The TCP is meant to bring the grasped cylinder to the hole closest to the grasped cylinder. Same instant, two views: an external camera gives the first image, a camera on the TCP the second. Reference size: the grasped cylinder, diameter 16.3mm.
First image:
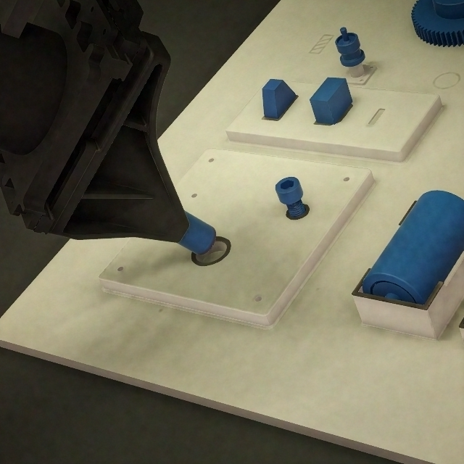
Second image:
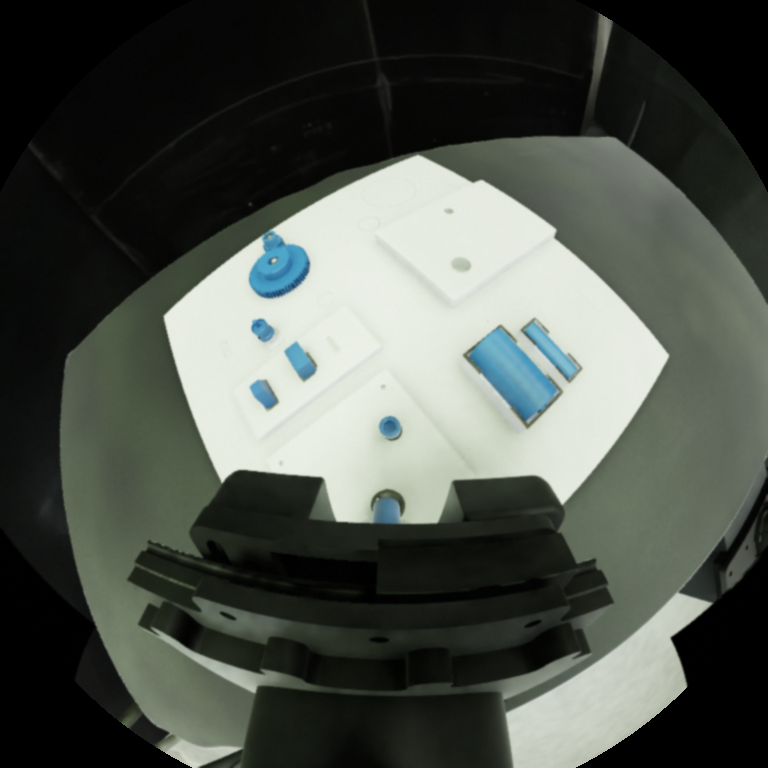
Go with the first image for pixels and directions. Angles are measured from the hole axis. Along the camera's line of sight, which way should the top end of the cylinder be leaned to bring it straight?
Away from the camera
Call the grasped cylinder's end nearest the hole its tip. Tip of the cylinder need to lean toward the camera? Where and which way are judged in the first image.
Yes
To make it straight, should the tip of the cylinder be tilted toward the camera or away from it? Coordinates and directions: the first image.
The tip should be tilted 7° toward the camera.
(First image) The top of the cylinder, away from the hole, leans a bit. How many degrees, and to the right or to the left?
27° to the left
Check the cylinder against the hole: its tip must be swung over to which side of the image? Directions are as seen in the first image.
Left
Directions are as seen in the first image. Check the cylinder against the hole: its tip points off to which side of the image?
Right
